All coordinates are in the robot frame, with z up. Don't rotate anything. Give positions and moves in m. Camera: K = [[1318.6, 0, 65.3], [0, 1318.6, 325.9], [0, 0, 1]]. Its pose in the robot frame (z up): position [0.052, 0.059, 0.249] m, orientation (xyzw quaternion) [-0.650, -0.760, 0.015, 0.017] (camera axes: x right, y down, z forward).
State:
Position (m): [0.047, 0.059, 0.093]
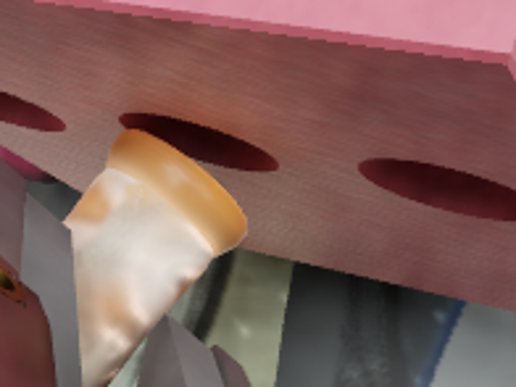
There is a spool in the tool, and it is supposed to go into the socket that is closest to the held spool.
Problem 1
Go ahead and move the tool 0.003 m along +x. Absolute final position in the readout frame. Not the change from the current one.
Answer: [0.050, 0.059, 0.093]
